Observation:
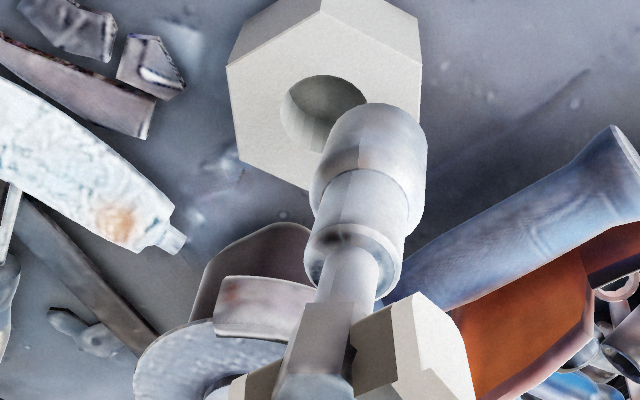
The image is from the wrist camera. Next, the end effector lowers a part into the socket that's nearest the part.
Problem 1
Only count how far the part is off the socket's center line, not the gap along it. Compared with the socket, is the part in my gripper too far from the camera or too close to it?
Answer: It's too close to the camera.
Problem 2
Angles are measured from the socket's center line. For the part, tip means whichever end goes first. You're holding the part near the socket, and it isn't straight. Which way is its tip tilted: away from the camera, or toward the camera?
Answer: away
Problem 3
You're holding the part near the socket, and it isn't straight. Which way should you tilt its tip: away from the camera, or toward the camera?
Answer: toward
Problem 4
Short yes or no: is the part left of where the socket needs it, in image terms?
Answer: No
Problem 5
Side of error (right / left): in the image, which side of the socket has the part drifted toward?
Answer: Right
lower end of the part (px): (377, 148)
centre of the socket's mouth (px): (324, 115)
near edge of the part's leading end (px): (382, 101)
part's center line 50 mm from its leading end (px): (359, 230)
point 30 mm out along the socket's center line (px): (318, 161)
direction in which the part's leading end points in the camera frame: [0.17, -0.50, 0.85]
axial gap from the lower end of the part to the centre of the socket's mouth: 28.6 mm
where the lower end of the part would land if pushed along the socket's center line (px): (377, 105)
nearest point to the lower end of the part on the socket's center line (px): (318, 159)
